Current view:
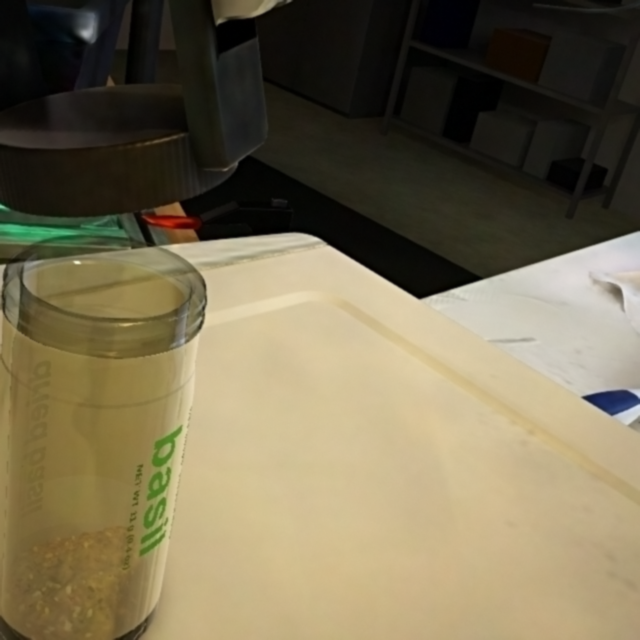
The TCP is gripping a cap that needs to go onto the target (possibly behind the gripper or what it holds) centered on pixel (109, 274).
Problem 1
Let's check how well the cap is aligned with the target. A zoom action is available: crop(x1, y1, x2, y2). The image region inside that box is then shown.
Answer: crop(0, 80, 330, 410)
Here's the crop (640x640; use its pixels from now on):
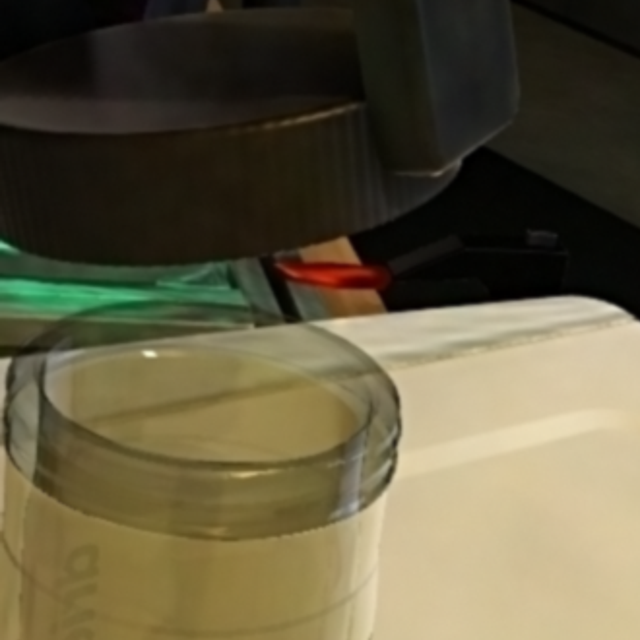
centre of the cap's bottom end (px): [227, 180]
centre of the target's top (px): [211, 377]
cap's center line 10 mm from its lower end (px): [211, 90]
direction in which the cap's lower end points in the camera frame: [0.05, 0.88, 0.48]
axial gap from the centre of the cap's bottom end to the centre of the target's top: 26 mm
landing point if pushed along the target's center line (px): [207, 389]
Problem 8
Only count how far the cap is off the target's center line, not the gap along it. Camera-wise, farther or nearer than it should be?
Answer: Nearer
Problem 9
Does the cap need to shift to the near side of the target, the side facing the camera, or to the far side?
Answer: far
